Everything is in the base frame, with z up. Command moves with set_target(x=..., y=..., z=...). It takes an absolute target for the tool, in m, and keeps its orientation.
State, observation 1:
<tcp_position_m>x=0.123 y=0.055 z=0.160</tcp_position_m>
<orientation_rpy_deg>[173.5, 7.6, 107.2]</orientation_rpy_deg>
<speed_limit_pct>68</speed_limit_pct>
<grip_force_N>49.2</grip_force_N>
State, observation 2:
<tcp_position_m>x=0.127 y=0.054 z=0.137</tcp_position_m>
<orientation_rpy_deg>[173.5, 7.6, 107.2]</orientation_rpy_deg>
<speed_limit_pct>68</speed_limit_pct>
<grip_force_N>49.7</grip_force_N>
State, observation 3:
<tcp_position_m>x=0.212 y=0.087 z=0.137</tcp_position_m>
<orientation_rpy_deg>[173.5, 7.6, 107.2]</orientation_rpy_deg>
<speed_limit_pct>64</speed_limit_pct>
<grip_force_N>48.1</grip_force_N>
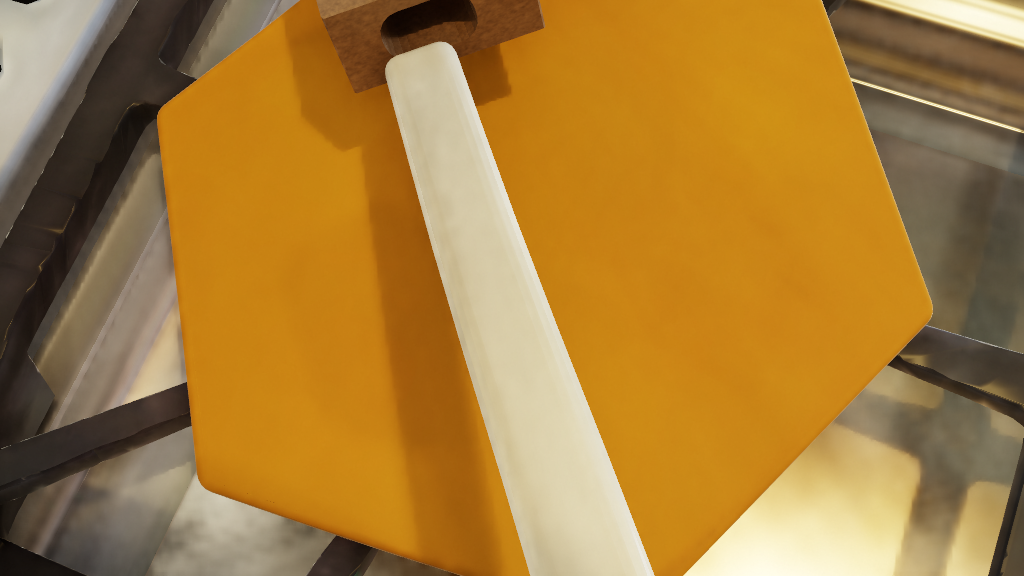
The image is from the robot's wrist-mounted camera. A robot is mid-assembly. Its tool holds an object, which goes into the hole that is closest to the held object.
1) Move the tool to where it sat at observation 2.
set_target(x=0.127, y=0.054, z=0.137)
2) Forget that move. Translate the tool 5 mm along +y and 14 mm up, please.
set_target(x=0.212, y=0.092, z=0.151)
